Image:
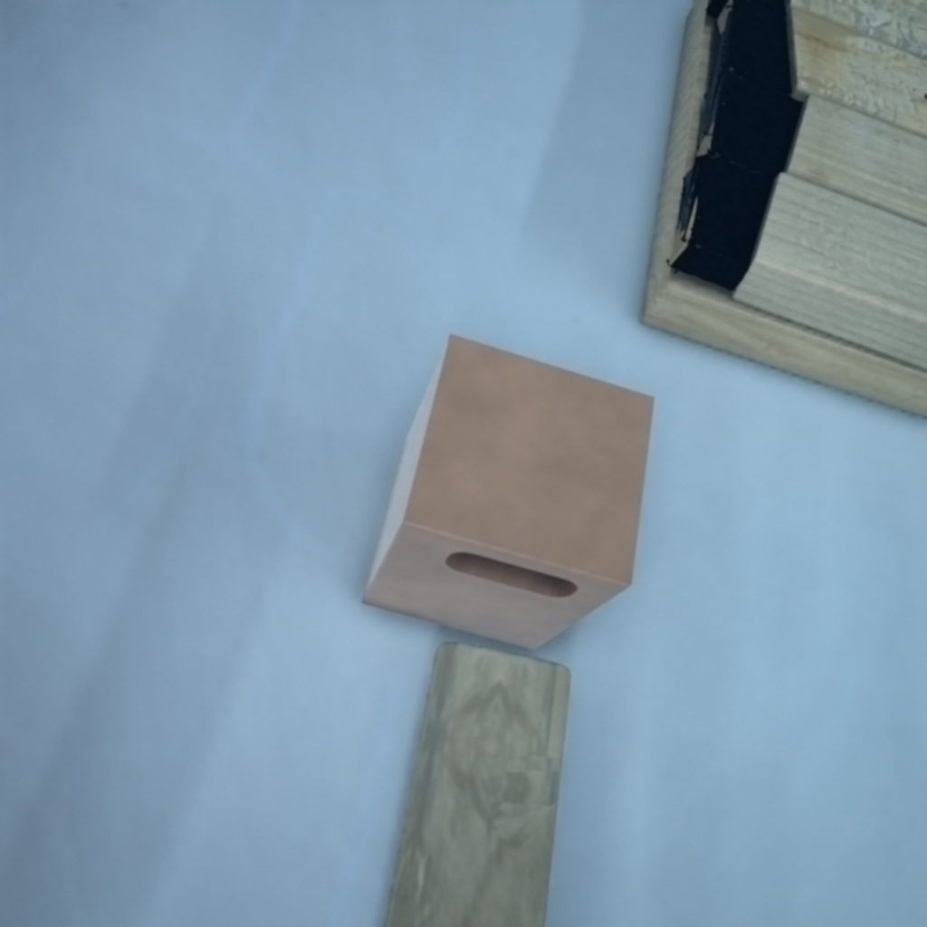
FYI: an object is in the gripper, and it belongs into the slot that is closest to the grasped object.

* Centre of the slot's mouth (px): [511, 575]
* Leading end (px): [503, 658]
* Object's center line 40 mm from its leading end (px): [466, 904]
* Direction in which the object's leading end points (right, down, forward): [0.17, -0.85, 0.50]
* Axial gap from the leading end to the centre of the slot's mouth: 17.6 mm
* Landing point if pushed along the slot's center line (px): [520, 567]
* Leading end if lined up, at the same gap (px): [494, 664]
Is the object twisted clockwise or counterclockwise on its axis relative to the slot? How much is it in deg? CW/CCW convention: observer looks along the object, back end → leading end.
Counterclockwise, 6 degrees
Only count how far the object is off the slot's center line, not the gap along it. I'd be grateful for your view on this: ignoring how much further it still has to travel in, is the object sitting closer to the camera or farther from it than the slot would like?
closer
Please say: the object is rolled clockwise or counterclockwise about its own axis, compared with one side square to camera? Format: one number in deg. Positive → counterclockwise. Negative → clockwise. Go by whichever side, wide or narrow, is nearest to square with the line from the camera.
-8
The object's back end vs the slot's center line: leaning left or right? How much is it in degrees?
Right, 2 degrees
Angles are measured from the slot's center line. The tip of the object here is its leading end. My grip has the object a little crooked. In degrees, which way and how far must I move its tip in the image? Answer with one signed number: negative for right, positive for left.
-2°
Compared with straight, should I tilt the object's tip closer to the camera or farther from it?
Closer to the camera.
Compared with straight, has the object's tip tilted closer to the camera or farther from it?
Farther from the camera.
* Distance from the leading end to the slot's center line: 5.7 mm
